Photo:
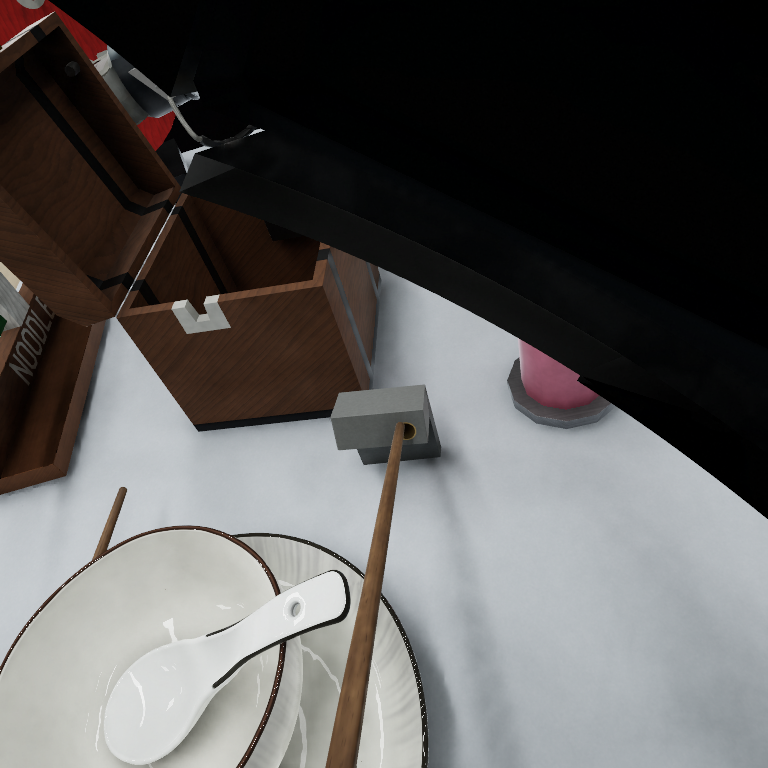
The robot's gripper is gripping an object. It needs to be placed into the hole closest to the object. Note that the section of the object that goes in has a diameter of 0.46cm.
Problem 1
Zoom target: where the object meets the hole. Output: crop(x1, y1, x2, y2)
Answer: crop(350, 380, 450, 480)
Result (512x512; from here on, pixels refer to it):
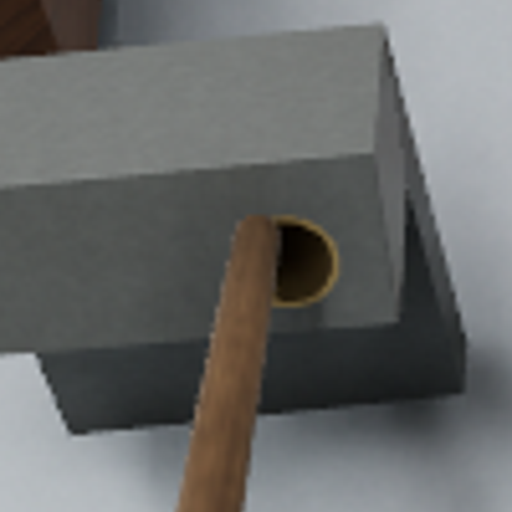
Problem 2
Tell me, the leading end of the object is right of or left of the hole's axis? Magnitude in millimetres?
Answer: left, 3 mm
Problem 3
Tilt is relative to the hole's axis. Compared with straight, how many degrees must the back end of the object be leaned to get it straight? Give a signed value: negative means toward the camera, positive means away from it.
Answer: +3°
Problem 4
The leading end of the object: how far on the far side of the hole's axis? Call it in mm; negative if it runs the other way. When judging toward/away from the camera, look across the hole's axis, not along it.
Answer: -4
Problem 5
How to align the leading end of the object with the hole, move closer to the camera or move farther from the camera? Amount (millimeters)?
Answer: farther, 4 mm
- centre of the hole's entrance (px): (286, 262)
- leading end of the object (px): (258, 231)
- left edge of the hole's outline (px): (240, 256)
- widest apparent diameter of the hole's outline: 93 px
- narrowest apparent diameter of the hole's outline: 79 px
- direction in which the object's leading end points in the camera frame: [0.11, -0.40, 0.91]
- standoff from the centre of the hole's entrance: 1 mm
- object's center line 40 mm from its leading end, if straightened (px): (222, 482)
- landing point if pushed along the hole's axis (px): (259, 224)
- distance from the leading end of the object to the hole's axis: 5 mm
